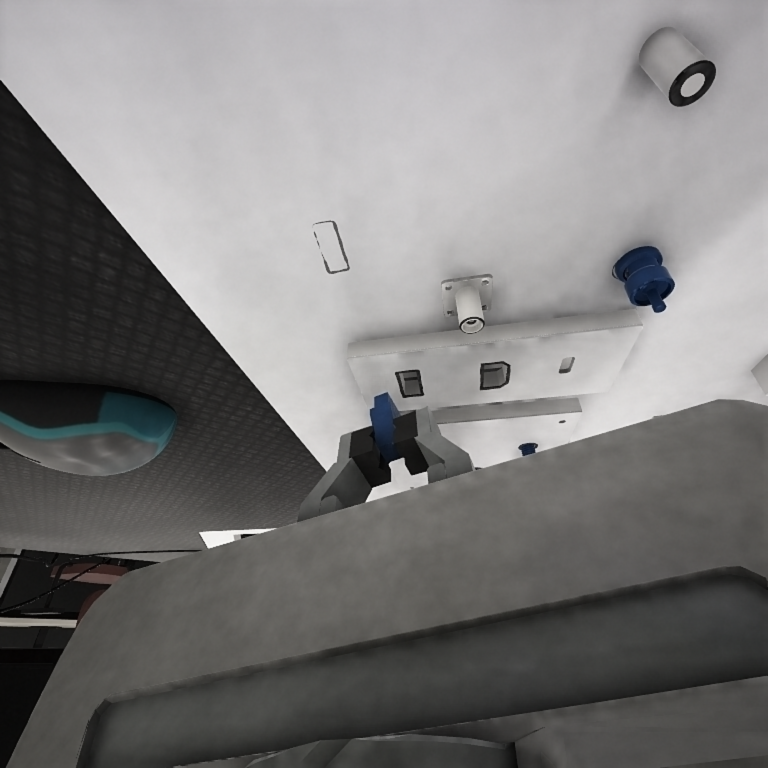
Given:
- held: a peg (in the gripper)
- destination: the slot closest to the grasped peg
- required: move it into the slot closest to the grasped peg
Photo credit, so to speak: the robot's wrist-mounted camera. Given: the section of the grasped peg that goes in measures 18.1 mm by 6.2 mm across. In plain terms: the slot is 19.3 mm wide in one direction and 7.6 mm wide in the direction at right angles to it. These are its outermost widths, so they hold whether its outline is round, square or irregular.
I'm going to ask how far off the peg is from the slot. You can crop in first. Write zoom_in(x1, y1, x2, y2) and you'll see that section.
zoom_in(310, 340, 470, 500)
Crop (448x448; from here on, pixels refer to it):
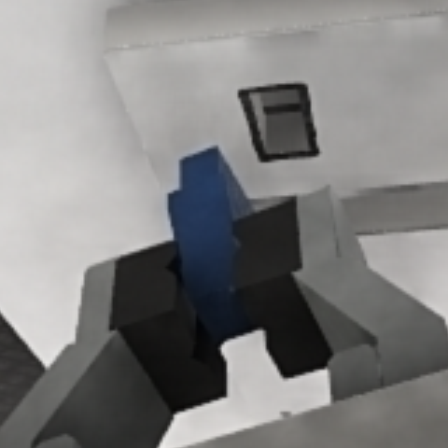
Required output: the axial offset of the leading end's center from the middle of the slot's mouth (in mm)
12.2 mm
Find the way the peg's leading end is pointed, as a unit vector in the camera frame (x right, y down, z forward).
[-0.03, -0.60, 0.80]
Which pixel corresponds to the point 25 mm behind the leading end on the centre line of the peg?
[230, 311]
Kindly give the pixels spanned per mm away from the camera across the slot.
3.4
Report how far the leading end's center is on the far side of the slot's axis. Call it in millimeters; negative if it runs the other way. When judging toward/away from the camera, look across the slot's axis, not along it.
+0.2
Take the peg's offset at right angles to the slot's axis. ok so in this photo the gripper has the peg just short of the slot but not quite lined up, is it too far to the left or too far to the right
too far to the left
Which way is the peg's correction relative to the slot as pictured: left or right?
Right
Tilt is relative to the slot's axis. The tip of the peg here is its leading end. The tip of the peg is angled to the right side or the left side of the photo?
It is angled to the left side.
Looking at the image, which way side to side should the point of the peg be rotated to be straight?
Right
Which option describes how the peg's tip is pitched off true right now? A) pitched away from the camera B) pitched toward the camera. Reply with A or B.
A
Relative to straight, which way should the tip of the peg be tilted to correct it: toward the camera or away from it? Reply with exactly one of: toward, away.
toward
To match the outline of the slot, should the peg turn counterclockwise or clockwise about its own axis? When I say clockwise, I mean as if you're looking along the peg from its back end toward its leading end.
Clockwise
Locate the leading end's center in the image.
[222, 193]
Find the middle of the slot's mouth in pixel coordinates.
[281, 124]
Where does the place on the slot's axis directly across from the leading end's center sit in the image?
[284, 191]
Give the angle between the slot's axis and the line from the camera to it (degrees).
57.4 degrees
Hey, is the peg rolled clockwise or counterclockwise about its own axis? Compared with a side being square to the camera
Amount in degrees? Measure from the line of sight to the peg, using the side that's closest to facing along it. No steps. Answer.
Counterclockwise, 21.5 degrees
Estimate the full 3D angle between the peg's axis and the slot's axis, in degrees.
20.7 degrees
